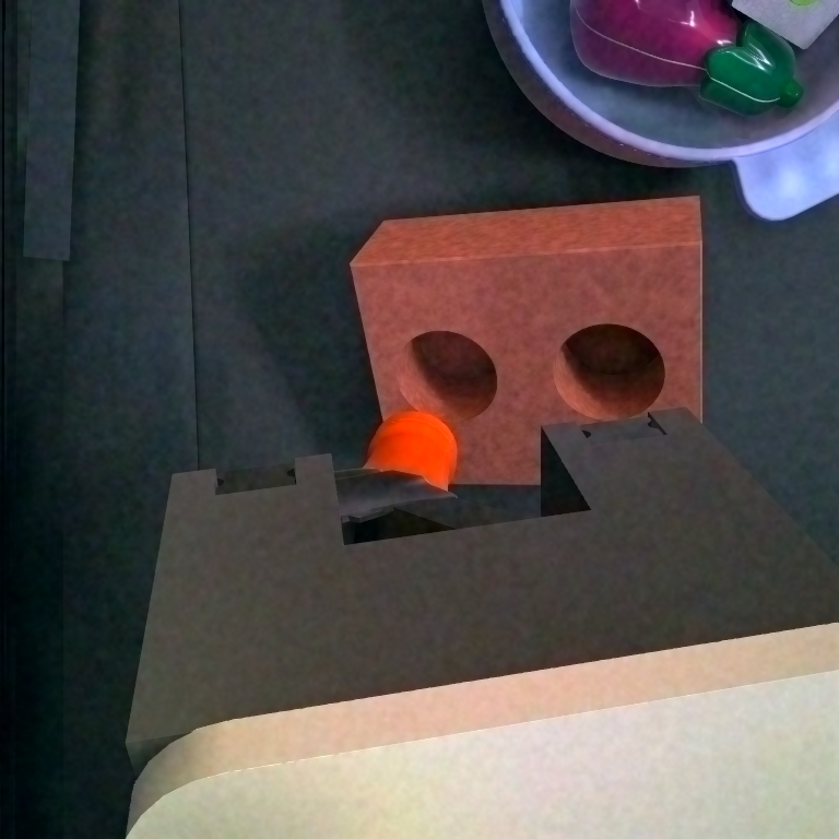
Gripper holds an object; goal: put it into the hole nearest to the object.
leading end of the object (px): (415, 447)
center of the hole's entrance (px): (445, 377)
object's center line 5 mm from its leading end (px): (412, 457)
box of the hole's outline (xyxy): [395, 330, 497, 422]
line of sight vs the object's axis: 31°
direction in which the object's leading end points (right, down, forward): [0.15, -0.46, 0.88]
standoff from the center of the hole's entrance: 36.7 mm
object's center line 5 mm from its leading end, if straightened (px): (410, 459)
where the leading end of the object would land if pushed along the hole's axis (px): (448, 372)
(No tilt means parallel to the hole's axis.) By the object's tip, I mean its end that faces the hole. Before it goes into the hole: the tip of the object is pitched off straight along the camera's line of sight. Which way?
Away from the lens
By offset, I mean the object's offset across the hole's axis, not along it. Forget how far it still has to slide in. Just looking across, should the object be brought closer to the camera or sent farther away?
farther away
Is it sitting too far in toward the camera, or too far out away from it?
Too far in toward the camera
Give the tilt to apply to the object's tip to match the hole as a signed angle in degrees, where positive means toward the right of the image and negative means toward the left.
+3°
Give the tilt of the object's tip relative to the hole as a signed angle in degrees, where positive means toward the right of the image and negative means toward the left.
-3°
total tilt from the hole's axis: 7°
